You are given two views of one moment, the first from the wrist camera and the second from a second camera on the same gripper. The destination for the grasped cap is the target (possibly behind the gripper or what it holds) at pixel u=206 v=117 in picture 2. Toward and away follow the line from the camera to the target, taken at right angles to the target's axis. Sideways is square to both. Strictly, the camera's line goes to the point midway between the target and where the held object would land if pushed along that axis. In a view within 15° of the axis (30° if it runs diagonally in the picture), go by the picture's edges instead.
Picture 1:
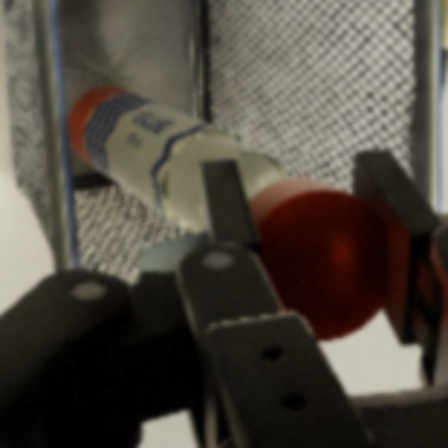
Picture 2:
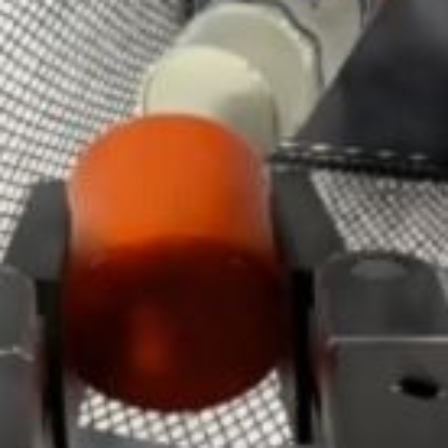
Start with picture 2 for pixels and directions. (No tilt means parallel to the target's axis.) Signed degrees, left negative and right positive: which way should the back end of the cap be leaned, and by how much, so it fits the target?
-21.1°

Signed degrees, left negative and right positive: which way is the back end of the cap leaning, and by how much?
+21.1°

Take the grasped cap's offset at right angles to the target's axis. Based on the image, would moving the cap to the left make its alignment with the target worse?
No

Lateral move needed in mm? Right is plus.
-5 mm

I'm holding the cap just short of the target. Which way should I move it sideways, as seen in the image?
Left.

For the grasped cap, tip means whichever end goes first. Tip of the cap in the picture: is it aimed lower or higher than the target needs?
higher

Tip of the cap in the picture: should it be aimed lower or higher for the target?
lower
